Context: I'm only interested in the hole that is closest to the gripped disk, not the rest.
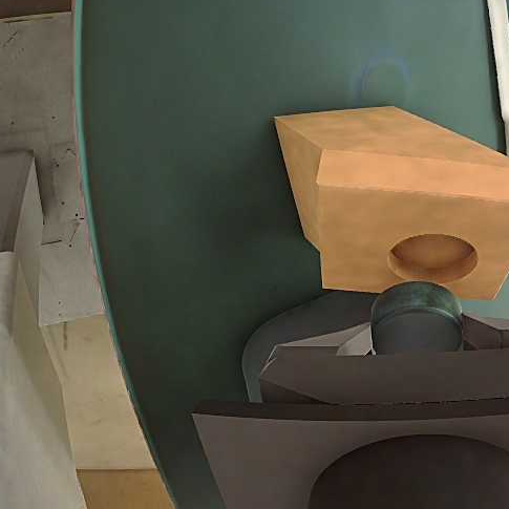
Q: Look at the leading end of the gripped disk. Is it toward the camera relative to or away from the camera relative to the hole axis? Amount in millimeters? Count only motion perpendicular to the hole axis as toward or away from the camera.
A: Away, 5.8 mm
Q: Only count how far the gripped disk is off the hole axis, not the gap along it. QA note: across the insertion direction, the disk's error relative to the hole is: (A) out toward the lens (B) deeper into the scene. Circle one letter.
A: B
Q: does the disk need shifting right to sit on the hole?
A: yes
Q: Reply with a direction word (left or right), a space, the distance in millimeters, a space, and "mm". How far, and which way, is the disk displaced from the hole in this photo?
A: left 7.2 mm
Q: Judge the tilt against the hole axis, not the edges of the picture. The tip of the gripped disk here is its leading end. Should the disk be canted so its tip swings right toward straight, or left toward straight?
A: Right
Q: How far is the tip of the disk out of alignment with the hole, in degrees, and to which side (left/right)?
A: 2 degrees, left
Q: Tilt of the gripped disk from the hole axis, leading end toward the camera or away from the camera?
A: Away
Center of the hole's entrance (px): (432, 261)
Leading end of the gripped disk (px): (416, 313)
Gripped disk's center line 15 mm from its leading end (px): (417, 340)
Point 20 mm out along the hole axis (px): (433, 300)
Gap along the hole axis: 23.0 mm
